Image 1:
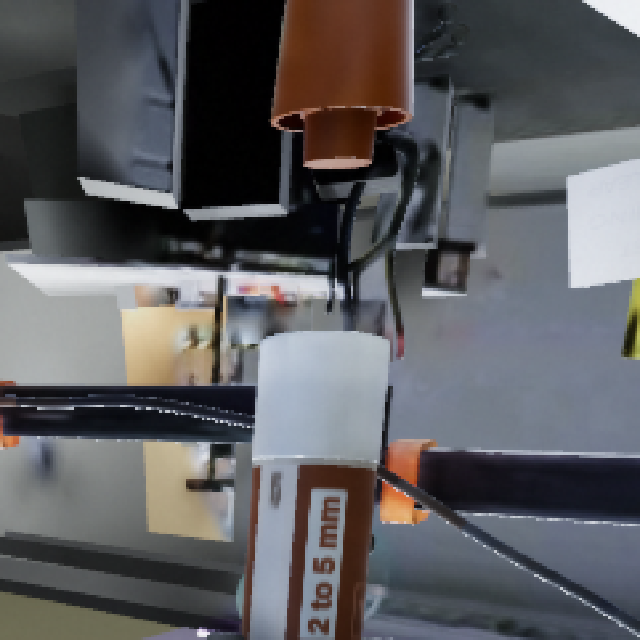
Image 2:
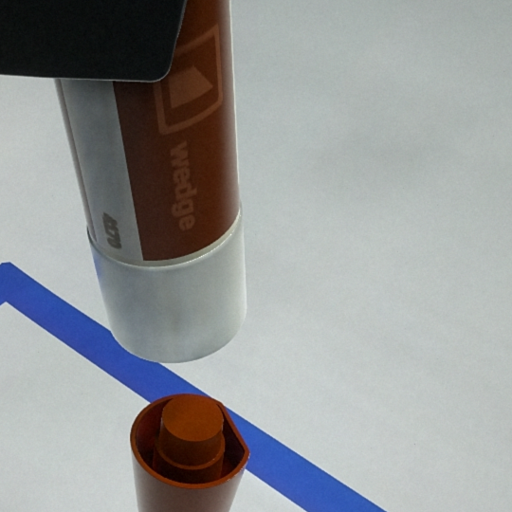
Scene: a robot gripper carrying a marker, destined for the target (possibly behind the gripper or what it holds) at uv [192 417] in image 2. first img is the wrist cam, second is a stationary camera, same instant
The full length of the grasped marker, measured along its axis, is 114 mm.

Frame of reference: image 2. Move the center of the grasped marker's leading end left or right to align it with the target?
right

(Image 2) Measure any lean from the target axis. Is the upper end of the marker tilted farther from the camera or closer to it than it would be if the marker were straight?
closer

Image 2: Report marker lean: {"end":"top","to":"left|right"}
{"end":"top","to":"left"}

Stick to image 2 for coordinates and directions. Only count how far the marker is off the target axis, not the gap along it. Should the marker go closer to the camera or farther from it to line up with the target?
Farther
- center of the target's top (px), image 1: (337, 163)
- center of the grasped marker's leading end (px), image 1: (324, 342)
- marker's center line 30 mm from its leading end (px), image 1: (306, 558)
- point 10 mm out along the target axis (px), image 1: (331, 243)
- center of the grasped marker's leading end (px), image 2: (176, 311)
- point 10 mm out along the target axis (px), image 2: (197, 372)
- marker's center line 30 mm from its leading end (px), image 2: (148, 111)
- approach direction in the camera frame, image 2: [0.04, 0.69, 0.72]
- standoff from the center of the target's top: 23 mm
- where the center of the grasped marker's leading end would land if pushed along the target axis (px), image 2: (167, 423)
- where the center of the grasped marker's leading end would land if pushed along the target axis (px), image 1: (337, 159)
